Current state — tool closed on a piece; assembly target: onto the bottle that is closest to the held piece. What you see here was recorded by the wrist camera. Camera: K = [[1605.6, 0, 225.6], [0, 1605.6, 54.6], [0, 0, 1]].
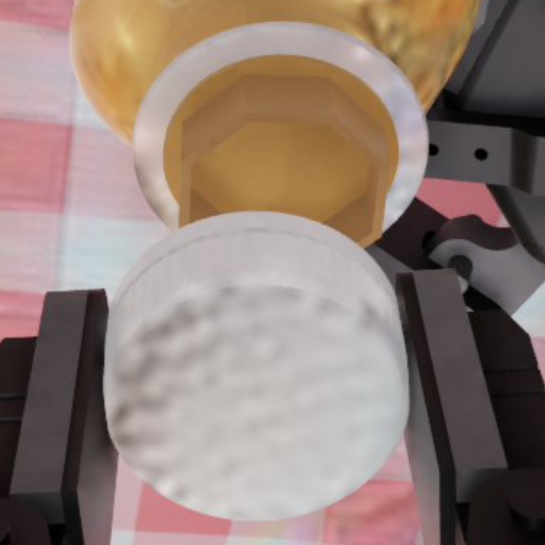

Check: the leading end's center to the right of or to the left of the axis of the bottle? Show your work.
Leading end at [254, 336], bottle at [282, 200]
Gap along the axis ≈ 29.3 mm
Pushed straight on, it lands at [250, 190]
Its miss has a component of 31.4 px left
Scale that way ≈ 7.34 px/mm
Offset = 31.4 / 7.34 = 4.3 mm
Final answer: left
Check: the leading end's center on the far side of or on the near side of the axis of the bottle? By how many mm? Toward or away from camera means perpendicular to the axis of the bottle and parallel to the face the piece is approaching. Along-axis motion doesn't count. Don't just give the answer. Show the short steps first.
Leading end at [254, 336], bottle at [282, 200]
Gap along the axis ≈ 29.3 mm
Pushed straight on, it lands at [250, 190]
Its miss has a component of 10.6 px to the near side
Scale that way ≈ 5.9 px/mm
Offset = 10.6 / 5.9 = 1.8 mm
Final answer: near side, 1.8 mm
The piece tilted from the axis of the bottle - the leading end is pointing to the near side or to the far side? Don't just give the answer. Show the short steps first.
If it were straight, the piece would be seen about 42° from end-on
It's seen about 36° from end-on
Its rear end leans 42 - 36 = 6° to the near side, so its leading end points to the far side
Final answer: far side
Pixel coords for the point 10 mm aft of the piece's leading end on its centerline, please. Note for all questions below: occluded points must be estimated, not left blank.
[256, 388]
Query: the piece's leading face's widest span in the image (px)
296 px
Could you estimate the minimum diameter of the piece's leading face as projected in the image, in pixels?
242 px
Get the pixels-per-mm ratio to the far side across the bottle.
5.9
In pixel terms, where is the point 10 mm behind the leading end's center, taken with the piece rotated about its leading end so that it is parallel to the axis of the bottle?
[255, 394]
